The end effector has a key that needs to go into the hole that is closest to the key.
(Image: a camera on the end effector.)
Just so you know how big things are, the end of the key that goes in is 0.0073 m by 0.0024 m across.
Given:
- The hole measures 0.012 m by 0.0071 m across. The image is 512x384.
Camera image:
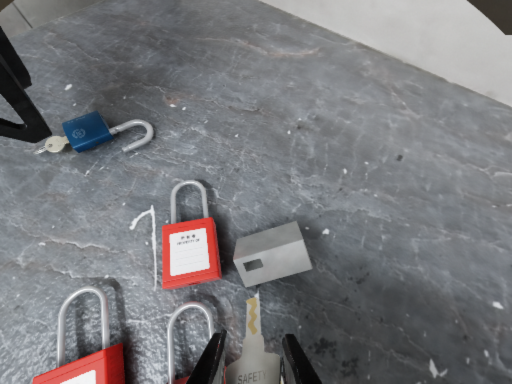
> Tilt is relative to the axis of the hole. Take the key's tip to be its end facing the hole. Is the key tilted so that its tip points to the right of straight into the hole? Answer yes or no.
no
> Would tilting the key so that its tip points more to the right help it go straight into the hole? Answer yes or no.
yes
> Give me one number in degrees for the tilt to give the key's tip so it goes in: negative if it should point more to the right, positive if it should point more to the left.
-2°
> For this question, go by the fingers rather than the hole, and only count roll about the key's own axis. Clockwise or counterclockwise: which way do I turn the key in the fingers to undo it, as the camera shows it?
clockwise
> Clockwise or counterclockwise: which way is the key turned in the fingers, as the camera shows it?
counterclockwise
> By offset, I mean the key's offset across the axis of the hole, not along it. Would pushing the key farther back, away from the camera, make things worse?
Yes
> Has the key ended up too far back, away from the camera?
Yes
